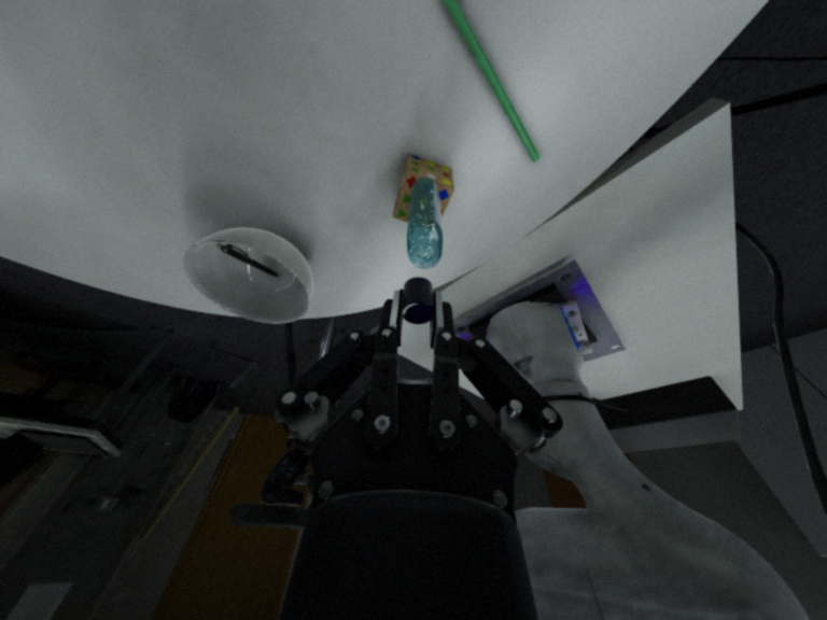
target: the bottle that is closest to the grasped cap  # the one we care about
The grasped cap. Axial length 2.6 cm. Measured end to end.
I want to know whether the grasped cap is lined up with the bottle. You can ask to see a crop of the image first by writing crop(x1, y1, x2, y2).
crop(360, 220, 480, 340)
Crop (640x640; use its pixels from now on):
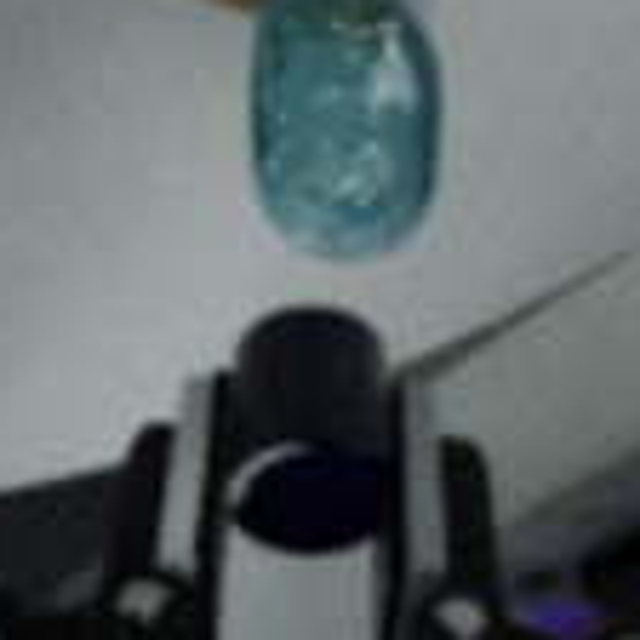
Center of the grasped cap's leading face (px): [310, 364]
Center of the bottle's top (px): [341, 155]
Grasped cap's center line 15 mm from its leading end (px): [310, 439]
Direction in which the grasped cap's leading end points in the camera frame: [0.01, -0.74, 0.68]
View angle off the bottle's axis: 35°
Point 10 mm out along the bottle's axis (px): [341, 194]
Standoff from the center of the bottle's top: 39.3 mm
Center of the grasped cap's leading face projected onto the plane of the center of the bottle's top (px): [314, 195]
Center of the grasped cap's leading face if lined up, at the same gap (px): [340, 323]
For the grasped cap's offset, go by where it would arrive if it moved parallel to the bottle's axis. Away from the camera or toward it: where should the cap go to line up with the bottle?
Toward it
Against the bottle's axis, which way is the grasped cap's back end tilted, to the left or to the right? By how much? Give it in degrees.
1° right
